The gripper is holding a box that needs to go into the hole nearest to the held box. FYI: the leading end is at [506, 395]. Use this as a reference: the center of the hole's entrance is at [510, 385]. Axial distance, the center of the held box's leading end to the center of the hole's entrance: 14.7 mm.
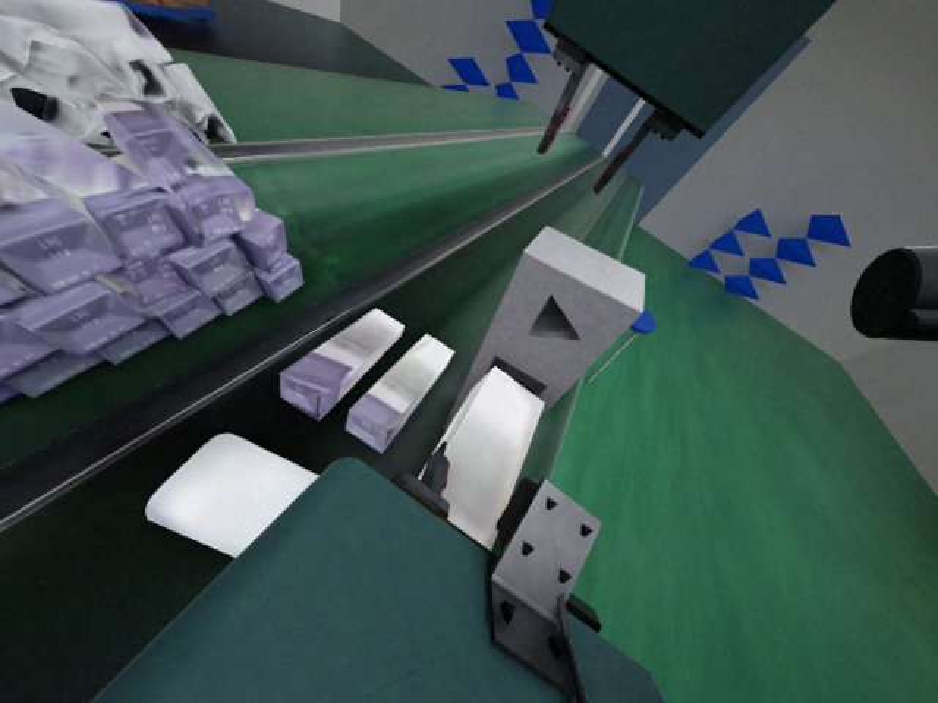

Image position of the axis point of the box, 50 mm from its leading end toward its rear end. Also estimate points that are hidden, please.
[481, 445]
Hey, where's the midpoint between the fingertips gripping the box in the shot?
[474, 479]
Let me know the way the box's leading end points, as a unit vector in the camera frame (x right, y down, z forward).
[0.45, -0.63, 0.63]
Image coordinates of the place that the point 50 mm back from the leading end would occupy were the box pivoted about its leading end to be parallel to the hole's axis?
[481, 442]
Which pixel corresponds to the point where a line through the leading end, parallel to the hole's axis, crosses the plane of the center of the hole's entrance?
[512, 383]
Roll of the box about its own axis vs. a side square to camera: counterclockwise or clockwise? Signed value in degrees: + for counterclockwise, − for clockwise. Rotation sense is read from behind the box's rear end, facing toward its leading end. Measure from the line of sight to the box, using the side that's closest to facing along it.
-16
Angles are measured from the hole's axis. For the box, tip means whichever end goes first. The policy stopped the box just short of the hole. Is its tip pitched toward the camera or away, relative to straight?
Its tip is pitched toward the camera.
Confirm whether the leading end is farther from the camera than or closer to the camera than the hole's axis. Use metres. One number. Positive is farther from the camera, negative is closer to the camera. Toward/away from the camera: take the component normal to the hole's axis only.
-0.0033
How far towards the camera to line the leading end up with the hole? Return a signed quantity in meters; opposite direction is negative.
-0.0033
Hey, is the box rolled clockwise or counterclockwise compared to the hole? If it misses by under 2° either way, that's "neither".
Clockwise
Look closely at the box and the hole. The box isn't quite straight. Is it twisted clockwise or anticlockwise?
clockwise
